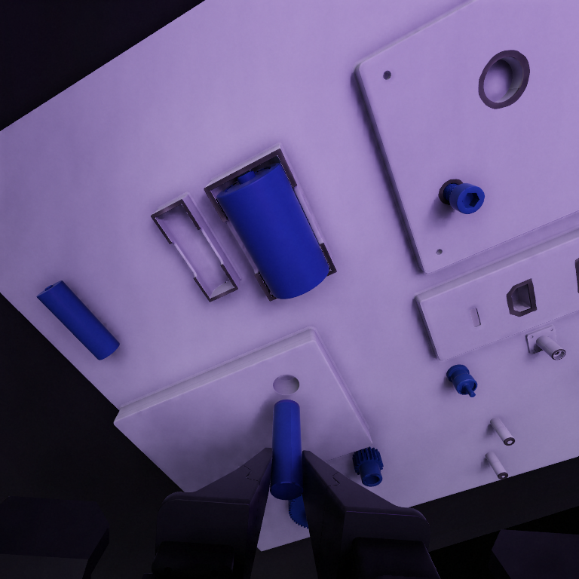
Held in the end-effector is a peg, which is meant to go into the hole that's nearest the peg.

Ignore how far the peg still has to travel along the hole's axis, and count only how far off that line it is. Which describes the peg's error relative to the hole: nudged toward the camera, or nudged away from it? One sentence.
It's nudged away from the camera.

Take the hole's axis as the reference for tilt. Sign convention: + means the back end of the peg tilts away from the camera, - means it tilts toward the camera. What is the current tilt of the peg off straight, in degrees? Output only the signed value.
+4

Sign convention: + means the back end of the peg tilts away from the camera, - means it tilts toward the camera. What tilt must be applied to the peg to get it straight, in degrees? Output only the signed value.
-4

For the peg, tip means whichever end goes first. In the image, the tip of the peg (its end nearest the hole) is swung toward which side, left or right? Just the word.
right

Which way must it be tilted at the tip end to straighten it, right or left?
left

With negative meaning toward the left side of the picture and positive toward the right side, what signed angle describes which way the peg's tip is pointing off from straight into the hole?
+2°
